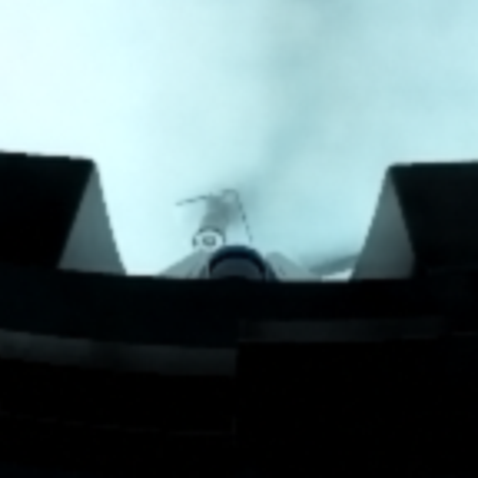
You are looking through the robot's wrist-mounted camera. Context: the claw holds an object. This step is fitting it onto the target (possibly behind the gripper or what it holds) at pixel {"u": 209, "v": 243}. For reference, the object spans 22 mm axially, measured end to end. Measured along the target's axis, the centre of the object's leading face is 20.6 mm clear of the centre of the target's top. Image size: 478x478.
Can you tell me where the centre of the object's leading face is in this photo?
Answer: (236, 271)

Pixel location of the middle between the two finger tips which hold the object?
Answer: (234, 266)

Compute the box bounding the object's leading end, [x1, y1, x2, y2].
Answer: [204, 243, 269, 298]

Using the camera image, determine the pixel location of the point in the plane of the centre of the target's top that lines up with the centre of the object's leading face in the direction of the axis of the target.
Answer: (238, 245)

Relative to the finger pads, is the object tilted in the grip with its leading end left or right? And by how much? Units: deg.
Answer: Can't tell exactly from this view: somewhere between 23.0° left and 24.0° right. A closer look or another angle would help.

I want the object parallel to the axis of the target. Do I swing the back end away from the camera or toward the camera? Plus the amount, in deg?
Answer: Can't tell exactly from this view: probably between 29.0° toward and 17.0° away. A closer look or another angle would help.

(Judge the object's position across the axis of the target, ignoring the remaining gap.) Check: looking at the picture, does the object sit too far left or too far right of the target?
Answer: Too far right

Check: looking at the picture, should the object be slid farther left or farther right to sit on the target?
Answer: Farther left

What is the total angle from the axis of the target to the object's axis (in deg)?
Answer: 8.3°

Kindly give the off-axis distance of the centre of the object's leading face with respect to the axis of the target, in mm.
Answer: 7 mm
